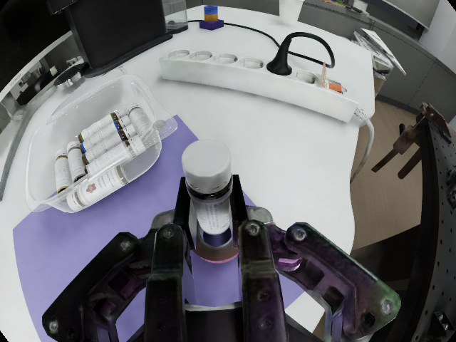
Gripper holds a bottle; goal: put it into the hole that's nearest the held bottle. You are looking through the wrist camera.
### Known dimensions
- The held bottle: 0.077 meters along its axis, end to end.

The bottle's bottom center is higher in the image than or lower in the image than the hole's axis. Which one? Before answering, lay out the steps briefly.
Bottom at (215, 221), hole at (216, 229)
Gap along the axis ≈ 9.0 mm
Pushed straight in, it lands at (215, 224)
Its miss has a component of 5.2 px toward the top of the picture
Scale that way ≈ 1.2 px/mm
Offset = 5.2 / 1.2 = 4.3 mm
Final answer: Higher
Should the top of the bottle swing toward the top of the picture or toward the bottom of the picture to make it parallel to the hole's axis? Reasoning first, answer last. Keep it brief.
Bottom at (215, 221)
50 mm back along its center line: (210, 188)
If it were straight, that would be at (209, 195)
The difference has a component of 7.2 px toward the top of the picture
At about 1.73 px/mm, that's 7.2 / 1.73 = 4.2 mm
Its top leans asin(4.2 / 50) = 5° that way, so its bottom points toward the bottom of the picture
Final answer: Down
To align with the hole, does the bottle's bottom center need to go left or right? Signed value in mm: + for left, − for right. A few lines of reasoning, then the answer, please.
Bottom at (215, 221), hole at (216, 229)
Gap along the axis ≈ 9.0 mm
Pushed straight in, it lands at (215, 224)
Its miss has a component of 1.0 px left
Scale that way ≈ 1.25 px/mm
Offset = 1.0 / 1.25 = 0.8 mm
Final answer: -0.8
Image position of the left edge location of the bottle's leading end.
(199, 221)
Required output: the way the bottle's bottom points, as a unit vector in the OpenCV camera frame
[-0.01, 0.58, 0.81]
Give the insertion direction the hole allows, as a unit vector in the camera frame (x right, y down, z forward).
[-0.01, 0.51, 0.86]
